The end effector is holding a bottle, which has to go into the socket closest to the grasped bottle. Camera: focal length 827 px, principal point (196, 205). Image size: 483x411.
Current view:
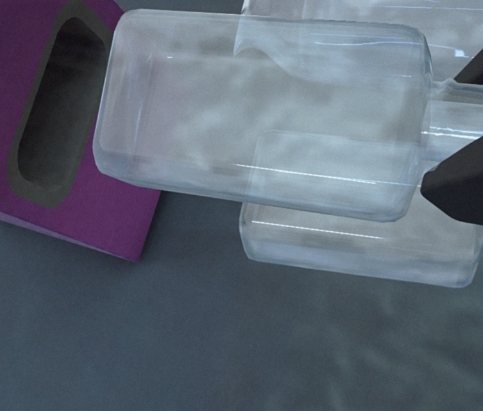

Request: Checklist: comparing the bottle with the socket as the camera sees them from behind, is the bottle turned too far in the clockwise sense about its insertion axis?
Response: No
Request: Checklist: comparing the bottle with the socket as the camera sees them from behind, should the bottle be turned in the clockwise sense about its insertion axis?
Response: Yes
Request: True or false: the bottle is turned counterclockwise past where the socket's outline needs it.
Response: True
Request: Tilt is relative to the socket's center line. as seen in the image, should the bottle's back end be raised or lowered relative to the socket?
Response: it should be lowered.
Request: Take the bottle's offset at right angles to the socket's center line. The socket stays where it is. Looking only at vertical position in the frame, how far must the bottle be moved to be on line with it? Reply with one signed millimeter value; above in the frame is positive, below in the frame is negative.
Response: -5 mm
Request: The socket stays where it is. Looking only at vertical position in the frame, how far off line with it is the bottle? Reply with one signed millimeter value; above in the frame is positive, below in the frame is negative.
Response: +5 mm
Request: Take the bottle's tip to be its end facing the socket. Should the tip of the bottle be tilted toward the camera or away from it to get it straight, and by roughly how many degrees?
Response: Toward the camera, 2°
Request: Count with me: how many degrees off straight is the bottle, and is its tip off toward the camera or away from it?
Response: 2 degrees, away from the camera.
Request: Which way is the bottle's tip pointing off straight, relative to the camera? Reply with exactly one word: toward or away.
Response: away
